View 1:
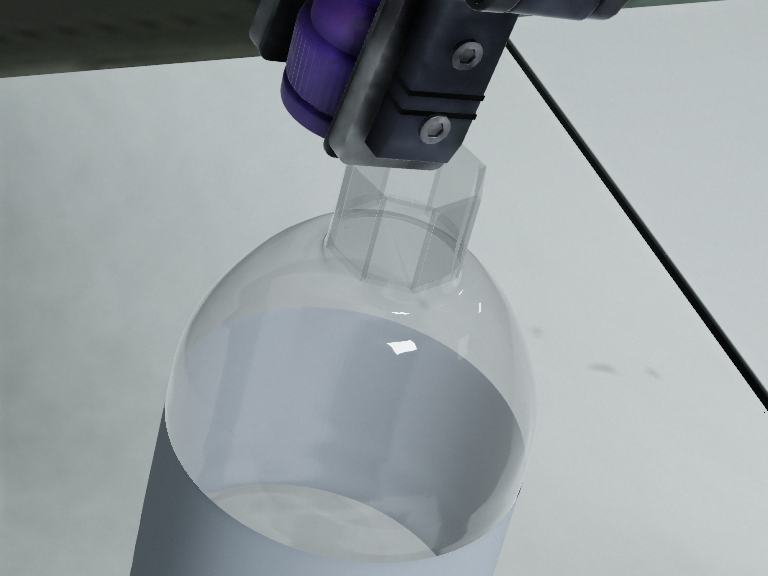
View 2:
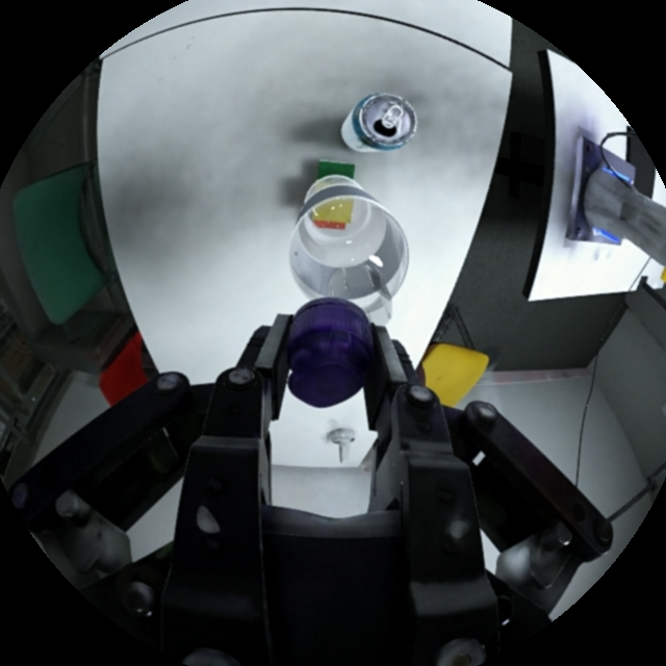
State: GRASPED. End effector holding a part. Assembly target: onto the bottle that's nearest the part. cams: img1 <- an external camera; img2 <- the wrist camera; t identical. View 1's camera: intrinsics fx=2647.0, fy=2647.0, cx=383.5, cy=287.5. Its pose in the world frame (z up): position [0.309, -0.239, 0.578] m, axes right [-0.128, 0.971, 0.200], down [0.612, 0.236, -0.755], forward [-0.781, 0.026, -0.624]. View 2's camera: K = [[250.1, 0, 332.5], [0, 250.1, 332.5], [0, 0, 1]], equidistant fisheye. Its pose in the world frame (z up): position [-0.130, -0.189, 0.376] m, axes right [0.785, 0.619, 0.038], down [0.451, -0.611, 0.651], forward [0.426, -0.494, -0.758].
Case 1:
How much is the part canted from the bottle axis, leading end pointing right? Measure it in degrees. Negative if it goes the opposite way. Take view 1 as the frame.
1.7
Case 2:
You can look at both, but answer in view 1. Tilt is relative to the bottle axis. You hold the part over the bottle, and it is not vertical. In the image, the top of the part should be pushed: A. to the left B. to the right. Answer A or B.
B
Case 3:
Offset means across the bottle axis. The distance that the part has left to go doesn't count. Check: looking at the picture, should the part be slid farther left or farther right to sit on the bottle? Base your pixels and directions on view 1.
Farther right
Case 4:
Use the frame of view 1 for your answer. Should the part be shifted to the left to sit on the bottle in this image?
No
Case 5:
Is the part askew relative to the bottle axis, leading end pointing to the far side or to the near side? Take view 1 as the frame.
near side
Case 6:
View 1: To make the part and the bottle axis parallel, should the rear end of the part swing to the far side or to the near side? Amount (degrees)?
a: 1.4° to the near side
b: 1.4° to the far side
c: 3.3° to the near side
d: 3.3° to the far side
c
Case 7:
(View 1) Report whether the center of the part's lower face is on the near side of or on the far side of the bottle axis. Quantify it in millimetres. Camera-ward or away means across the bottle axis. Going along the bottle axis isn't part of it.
far side, 7.0 mm
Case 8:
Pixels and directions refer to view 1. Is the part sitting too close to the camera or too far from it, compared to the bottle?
Too far
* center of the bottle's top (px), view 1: [417, 165]
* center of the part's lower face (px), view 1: [367, 104]
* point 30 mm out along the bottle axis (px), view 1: [453, 31]
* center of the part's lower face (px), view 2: [330, 331]
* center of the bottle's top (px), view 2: [361, 313]
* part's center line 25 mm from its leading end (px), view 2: [328, 380]
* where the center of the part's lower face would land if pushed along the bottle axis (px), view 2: [330, 322]
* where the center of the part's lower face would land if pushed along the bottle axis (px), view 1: [361, 128]
